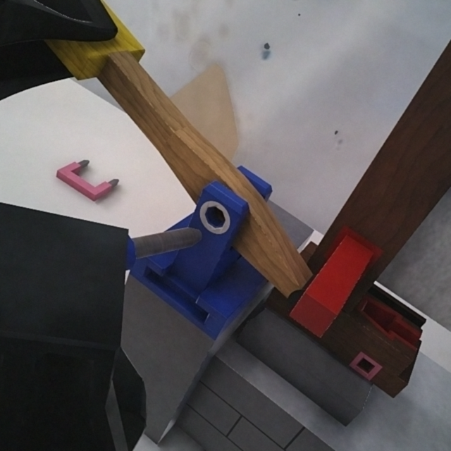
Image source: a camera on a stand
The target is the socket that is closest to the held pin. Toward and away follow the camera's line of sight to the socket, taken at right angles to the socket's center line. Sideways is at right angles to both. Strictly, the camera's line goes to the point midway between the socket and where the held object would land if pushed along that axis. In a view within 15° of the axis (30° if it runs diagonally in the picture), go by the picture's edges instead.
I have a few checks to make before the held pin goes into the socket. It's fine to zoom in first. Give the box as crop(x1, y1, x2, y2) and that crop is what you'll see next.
crop(150, 190, 250, 290)
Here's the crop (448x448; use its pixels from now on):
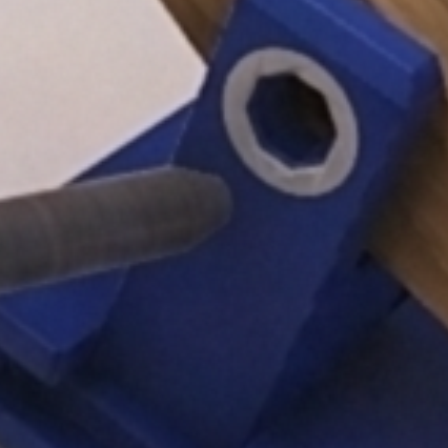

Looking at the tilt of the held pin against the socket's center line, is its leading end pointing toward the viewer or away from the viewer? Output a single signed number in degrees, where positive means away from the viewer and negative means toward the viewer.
-8

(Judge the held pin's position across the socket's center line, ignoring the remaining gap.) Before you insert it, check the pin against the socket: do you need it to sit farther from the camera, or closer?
Closer

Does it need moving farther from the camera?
No.

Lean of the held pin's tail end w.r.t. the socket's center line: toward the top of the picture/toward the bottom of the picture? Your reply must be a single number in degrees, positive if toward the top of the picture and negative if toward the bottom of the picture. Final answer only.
19

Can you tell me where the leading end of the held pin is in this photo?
(219,200)

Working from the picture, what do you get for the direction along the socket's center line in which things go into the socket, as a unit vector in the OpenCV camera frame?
[0.51, -0.39, 0.76]

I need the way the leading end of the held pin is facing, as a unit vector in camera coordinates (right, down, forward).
[0.75, -0.15, 0.64]

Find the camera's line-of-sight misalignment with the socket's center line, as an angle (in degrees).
41°

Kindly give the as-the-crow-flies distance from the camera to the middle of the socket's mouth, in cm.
20.4 cm

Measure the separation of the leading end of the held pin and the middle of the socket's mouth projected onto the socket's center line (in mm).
9.9 mm

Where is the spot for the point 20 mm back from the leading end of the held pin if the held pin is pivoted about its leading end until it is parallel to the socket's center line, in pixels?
(89,295)

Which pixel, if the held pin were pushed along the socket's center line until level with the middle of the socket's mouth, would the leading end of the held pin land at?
(276,158)
